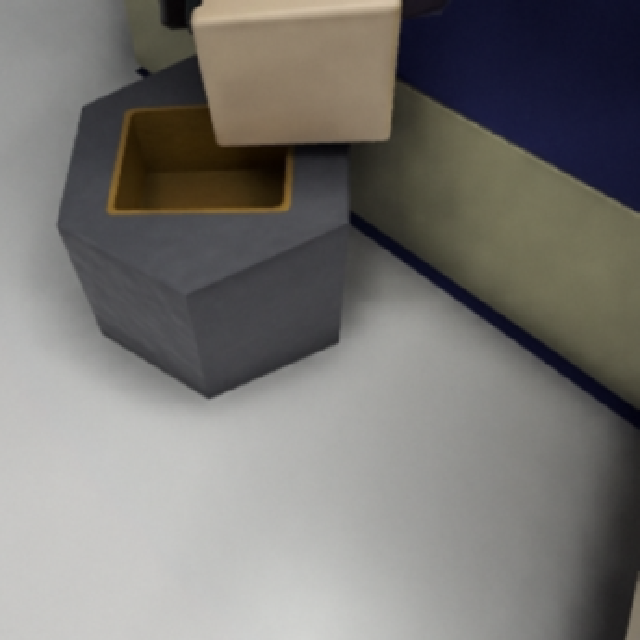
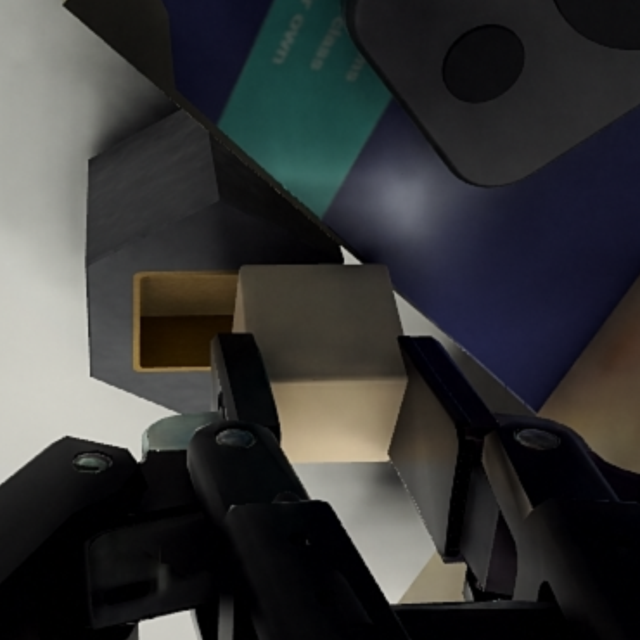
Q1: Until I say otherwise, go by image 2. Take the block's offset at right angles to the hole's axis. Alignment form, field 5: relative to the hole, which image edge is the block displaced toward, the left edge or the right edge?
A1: Right edge
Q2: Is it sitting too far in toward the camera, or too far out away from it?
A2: Too far in toward the camera
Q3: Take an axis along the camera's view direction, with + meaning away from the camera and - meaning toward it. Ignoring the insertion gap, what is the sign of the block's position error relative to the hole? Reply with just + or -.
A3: -
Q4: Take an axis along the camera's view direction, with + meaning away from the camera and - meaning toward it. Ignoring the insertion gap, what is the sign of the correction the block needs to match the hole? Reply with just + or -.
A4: +
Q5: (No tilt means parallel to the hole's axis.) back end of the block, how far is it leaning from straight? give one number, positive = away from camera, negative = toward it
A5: +6°
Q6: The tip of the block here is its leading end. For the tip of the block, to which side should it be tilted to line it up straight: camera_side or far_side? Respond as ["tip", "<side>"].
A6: ["tip", "far_side"]
